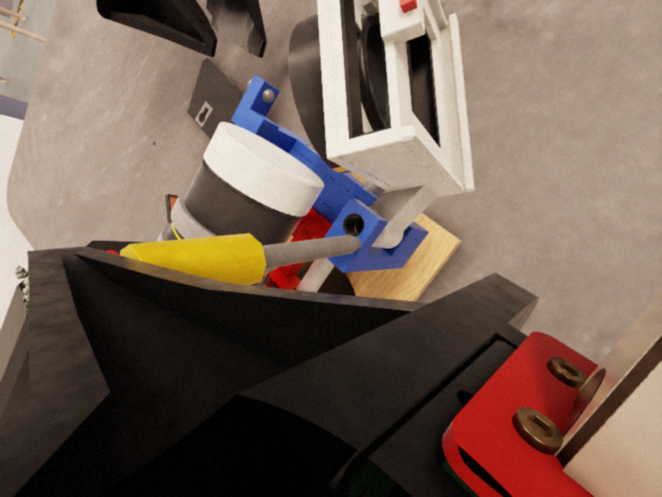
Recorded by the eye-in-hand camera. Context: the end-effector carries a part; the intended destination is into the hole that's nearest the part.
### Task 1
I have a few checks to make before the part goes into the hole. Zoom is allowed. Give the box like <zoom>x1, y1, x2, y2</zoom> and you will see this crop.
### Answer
<zoom>290, 210, 400, 320</zoom>
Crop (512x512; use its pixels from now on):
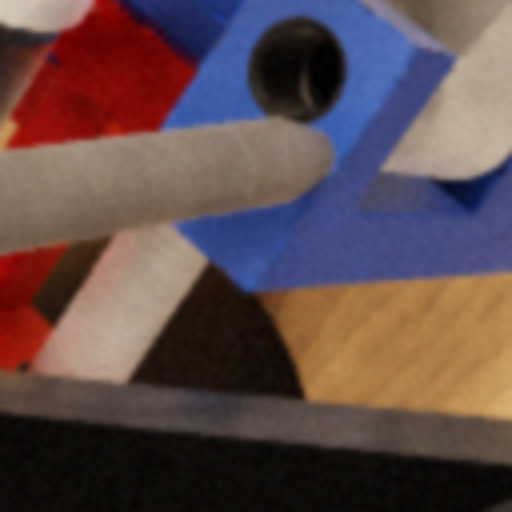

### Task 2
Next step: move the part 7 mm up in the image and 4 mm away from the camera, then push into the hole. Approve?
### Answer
No. Swing the part's rear end 8.3 degrees up in the image and 10.6 degrees toward the camera, pivoting on its leading end. Then make that move, and guide it straight in.

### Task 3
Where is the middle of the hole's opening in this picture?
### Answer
(297, 71)

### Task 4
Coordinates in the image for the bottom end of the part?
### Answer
(316, 154)

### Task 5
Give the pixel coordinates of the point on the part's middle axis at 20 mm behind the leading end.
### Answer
(156, 178)

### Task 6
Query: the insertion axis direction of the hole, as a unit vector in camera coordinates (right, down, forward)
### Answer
[0.49, 0.02, 0.87]

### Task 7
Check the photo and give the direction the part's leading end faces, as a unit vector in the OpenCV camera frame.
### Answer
[0.66, -0.10, 0.75]

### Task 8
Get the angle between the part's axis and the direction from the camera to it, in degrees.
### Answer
37.3

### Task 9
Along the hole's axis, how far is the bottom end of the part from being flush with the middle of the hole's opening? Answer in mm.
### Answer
2 mm

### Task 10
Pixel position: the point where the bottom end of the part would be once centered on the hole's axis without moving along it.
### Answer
(288, 70)

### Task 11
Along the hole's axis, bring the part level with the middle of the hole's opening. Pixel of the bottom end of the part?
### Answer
(324, 154)
